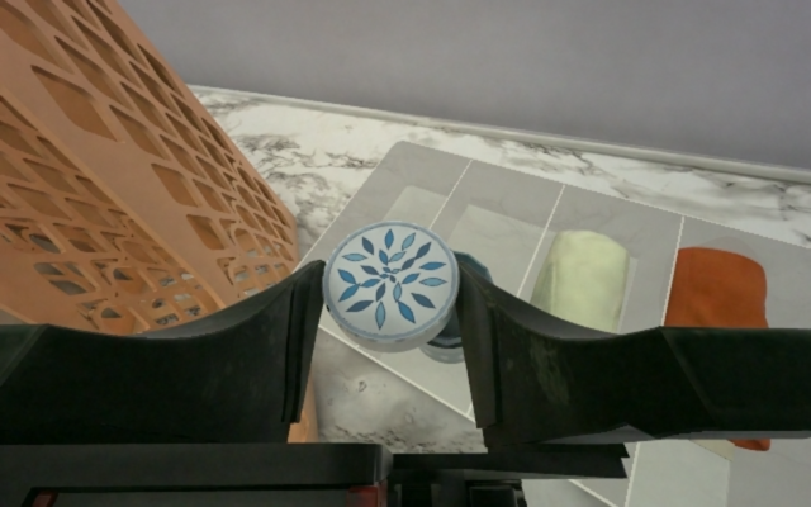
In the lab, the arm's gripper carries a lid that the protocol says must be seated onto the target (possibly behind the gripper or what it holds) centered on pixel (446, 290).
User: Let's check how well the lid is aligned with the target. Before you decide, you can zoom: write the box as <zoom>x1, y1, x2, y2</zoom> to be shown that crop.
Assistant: <zoom>300, 210, 590, 500</zoom>
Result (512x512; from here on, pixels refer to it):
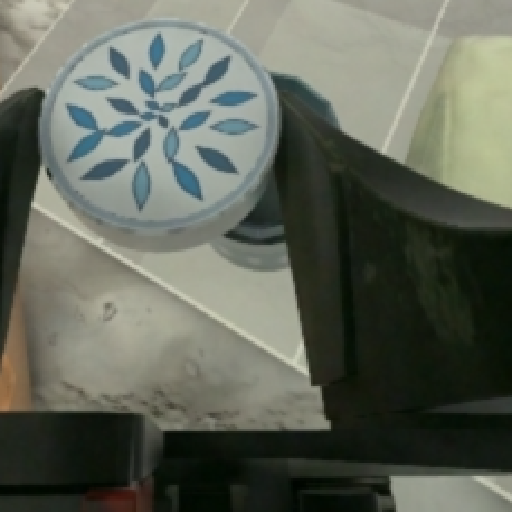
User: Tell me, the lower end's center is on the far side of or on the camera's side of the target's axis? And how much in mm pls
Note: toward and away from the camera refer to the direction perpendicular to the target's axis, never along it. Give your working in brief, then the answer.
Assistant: Lower end at [163, 138], target at [257, 142]
Gap along the axis ≈ 27.7 mm
Pushed straight on, it lands at [179, 171]
Its miss has a component of 7.3 px towards the camera
Scale that way ≈ 2.83 px/mm
Offset = 7.3 / 2.83 = 2.6 mm
=> camera's side, 2.6 mm
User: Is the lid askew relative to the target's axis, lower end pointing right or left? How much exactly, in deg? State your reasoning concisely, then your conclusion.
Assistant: Lower end at [163, 138]
10 mm back along its center line: [160, 122]
If it were straight, that would be at [156, 124]
The difference has a component of 4.0 px right
At about 3.68 px/mm, that's 4.0 / 3.68 = 1.1 mm
Its tail end leans asin(1.1 / 10) = 6° that way, so its lower end points left
=> left, 6°
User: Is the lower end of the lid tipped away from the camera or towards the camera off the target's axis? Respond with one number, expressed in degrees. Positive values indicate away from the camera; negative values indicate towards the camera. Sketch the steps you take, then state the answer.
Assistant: If it were straight, the lid would be seen about 26° from end-on
It's seen about 27° from end-on
Its tail end leans 27 - 26 = 1° away from the camera, so its lower end points towards the camera
=> -1
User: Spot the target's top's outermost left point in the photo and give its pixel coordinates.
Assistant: [175, 164]
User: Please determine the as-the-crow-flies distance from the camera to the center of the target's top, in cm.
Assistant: 17.6 cm
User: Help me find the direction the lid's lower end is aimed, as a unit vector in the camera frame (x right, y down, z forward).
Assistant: [0.05, 0.54, 0.84]
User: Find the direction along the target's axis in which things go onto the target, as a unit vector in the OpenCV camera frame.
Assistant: [0.15, 0.49, 0.86]
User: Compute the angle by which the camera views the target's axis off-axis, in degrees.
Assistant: 23°
